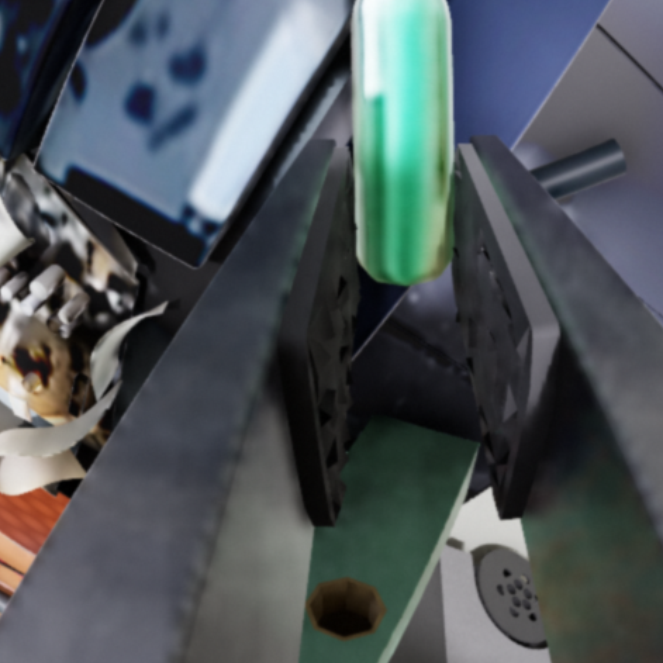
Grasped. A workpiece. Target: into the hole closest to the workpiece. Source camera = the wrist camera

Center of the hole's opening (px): [345, 608]
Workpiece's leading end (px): [405, 269]
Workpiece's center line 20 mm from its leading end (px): [403, 135]
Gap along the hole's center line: 113 mm
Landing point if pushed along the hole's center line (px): [367, 610]
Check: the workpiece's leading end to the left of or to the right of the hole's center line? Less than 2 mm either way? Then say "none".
Right
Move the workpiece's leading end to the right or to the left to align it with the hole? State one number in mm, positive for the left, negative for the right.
6
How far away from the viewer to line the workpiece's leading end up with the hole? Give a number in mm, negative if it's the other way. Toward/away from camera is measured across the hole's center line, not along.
0
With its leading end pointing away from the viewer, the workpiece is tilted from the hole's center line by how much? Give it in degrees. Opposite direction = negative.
-3.9
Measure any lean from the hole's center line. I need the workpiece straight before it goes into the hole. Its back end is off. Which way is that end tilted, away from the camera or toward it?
Away from the camera.
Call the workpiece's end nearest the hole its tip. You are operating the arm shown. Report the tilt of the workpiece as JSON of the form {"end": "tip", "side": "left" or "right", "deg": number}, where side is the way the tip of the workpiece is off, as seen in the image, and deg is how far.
{"end": "tip", "side": "right", "deg": 5.5}
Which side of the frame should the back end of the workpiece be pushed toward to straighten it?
Right
